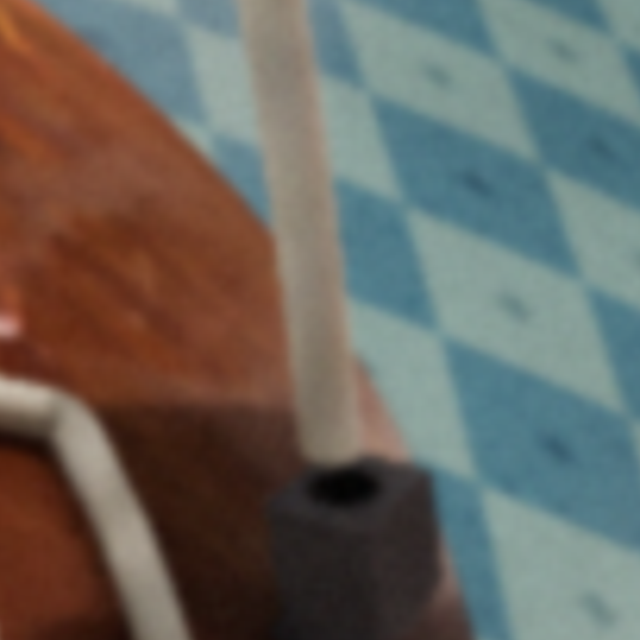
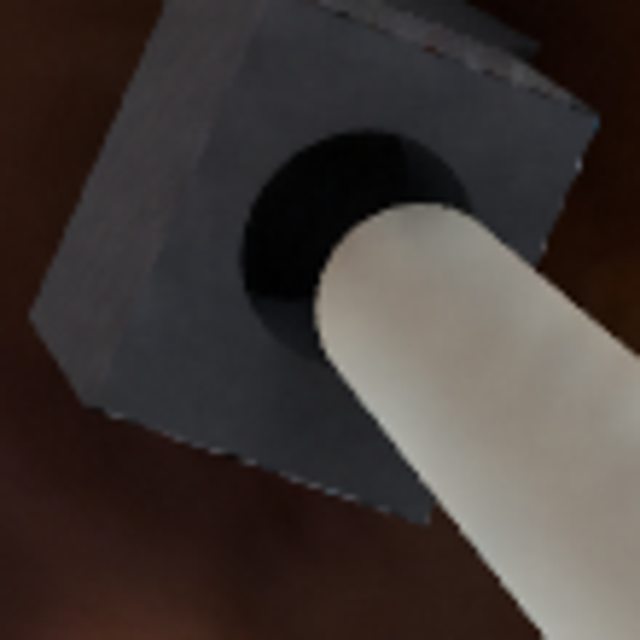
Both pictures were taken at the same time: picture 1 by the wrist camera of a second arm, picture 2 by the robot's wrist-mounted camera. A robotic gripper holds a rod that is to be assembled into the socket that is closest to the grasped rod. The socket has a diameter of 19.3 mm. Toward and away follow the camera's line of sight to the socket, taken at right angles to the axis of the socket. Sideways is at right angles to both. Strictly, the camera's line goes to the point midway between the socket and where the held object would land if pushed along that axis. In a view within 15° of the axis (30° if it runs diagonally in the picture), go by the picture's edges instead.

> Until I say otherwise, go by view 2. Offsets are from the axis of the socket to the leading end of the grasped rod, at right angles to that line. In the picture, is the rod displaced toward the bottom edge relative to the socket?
Yes

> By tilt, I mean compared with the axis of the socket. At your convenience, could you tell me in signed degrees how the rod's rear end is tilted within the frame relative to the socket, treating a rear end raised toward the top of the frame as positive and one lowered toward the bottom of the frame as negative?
+3.7°

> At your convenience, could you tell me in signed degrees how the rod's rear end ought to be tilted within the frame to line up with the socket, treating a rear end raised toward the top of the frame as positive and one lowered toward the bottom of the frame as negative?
-3.7°

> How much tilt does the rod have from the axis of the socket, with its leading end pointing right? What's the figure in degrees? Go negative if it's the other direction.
4.1

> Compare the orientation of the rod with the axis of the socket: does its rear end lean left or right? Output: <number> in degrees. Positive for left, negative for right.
4.1
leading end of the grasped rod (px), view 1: (331, 448)
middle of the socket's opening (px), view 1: (344, 487)
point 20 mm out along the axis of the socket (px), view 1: (333, 417)
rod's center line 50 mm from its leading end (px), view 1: (311, 274)
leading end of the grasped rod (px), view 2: (416, 303)
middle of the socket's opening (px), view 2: (360, 249)
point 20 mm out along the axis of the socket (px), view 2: (418, 305)
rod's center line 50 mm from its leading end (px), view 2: (535, 427)
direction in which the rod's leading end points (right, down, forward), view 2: [-0.28, 0.00, 0.96]
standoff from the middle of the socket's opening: 10 mm
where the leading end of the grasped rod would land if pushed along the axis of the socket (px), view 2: (388, 276)
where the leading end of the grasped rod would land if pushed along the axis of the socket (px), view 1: (336, 483)
